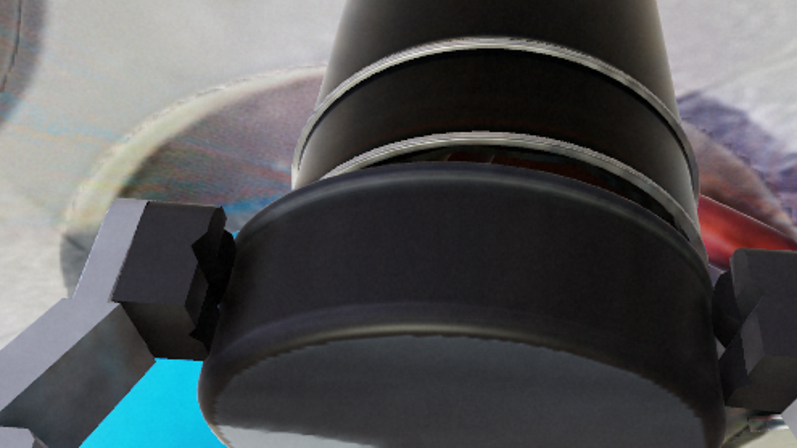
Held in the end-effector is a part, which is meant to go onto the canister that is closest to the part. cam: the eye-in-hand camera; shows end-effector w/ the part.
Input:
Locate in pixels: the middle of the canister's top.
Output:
(487,294)
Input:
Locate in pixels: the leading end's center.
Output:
(464,309)
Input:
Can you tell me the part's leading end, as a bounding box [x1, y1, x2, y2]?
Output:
[224, 159, 712, 404]
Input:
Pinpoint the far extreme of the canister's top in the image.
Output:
(479,404)
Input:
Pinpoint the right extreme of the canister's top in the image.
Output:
(706,310)
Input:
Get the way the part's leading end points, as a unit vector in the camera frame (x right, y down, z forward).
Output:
[0.07, -0.78, 0.63]
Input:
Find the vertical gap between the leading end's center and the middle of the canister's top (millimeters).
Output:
8.0 mm
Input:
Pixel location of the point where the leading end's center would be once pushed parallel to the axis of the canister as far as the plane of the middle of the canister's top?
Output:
(467,272)
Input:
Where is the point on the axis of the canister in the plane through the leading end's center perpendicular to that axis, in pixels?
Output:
(485,331)
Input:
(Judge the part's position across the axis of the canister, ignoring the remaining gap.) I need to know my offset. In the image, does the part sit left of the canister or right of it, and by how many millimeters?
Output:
Left of it, 4.0 mm
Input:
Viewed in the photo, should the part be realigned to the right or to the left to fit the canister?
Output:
Right
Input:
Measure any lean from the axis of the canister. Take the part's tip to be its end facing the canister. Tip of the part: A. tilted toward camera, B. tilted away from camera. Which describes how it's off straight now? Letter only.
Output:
A
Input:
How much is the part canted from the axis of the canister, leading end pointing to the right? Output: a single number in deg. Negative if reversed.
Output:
-0.7
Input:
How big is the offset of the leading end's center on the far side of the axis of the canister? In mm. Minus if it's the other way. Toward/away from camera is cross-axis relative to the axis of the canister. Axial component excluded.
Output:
-6.3
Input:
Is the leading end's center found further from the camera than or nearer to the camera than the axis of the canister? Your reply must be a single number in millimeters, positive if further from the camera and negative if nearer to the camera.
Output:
-6.3
